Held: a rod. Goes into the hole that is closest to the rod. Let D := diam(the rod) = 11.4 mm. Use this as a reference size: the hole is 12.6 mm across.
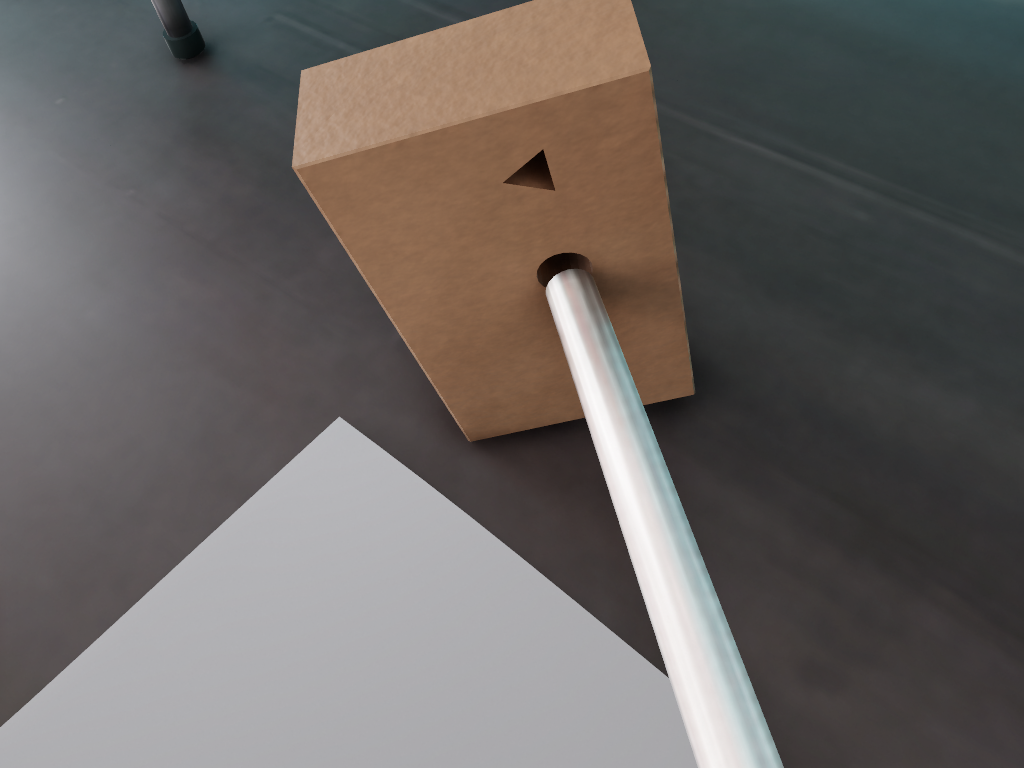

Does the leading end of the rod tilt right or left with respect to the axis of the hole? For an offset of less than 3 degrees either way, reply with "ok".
Left
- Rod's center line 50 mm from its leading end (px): (632, 463)
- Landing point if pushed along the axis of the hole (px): (569, 283)
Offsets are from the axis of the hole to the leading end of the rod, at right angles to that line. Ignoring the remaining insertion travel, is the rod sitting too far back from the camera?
Yes.
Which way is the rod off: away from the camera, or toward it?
away
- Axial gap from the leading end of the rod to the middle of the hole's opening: 0.14 cm
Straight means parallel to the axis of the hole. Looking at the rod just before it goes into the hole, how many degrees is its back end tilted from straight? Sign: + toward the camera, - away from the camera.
+7°
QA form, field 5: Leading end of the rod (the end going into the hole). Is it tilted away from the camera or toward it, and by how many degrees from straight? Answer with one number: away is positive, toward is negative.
7°
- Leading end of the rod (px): (570, 288)
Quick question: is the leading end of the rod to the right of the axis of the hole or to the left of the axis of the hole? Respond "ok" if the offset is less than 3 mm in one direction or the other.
ok
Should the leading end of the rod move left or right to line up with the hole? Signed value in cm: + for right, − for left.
-0.06
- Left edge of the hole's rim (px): (536, 277)
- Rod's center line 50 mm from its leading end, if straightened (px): (603, 485)
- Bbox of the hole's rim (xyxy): [536, 252, 592, 290]
